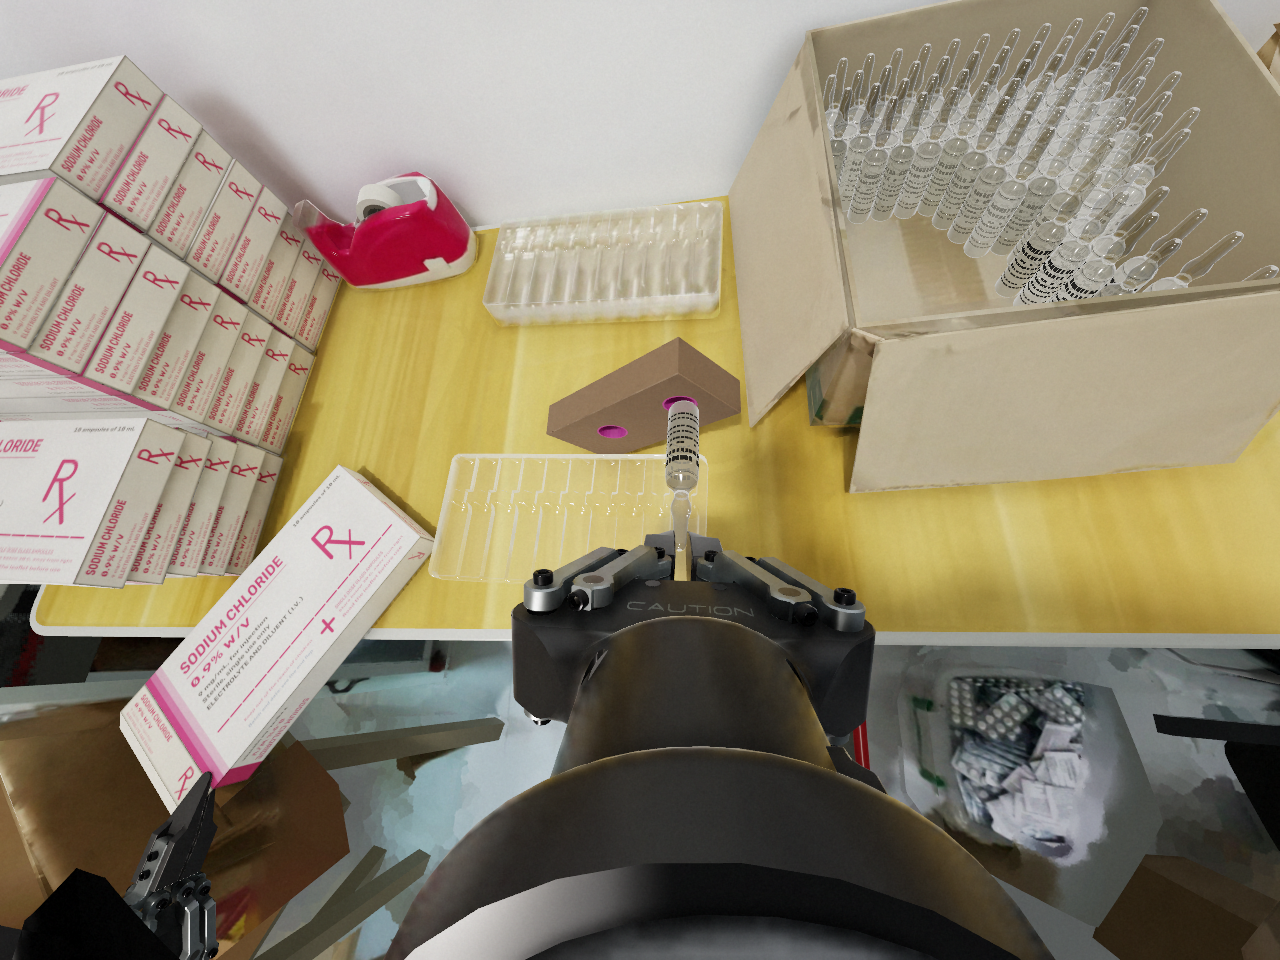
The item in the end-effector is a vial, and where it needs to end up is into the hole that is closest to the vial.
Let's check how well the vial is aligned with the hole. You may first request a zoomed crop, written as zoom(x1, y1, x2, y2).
zoom(620, 350, 800, 530)
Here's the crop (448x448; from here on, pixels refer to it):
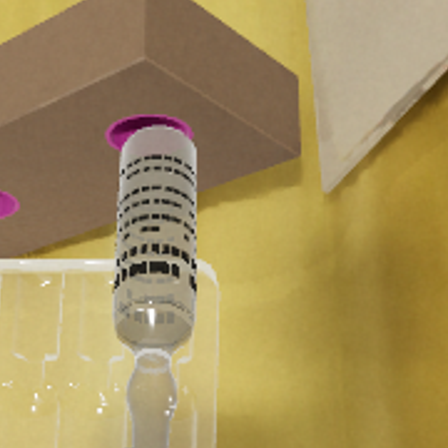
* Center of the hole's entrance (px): [149, 135]
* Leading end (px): [158, 150]
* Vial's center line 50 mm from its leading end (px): [154, 317]
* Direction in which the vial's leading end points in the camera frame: [0.08, -0.80, 0.60]
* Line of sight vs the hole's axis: 62°
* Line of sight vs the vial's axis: 45°
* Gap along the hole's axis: 4.9 mm
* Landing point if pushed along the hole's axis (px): [158, 132]

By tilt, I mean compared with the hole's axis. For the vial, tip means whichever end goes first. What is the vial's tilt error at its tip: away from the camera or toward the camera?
The tip is off by 18° away from the camera.

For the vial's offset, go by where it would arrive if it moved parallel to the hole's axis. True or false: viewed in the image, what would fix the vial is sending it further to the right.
False
